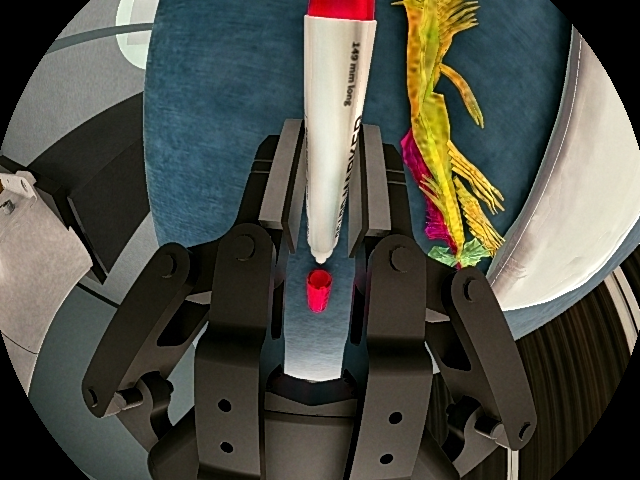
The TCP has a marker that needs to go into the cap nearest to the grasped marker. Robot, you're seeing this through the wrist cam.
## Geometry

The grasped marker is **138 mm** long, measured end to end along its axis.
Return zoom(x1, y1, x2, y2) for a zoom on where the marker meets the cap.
zoom(260, 210, 360, 310)
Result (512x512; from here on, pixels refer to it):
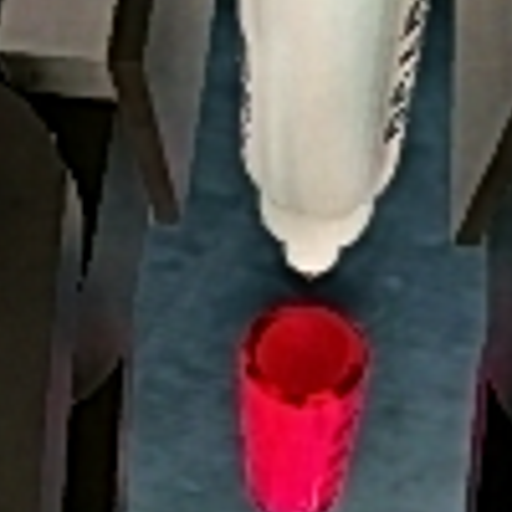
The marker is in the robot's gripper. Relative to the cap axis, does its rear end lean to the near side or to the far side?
near side
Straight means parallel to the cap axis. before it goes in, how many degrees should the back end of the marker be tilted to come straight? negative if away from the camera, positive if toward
-14°
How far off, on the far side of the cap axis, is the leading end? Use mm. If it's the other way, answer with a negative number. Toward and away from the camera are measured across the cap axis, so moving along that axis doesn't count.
+2.8
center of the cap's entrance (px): (304, 354)
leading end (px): (309, 272)
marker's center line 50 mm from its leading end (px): (328, 46)
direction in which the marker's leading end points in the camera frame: [-0.03, 0.48, 0.87]
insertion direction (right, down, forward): [-0.04, 0.68, 0.73]
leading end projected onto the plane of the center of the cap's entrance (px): (304, 336)
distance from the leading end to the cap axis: 2.8 mm
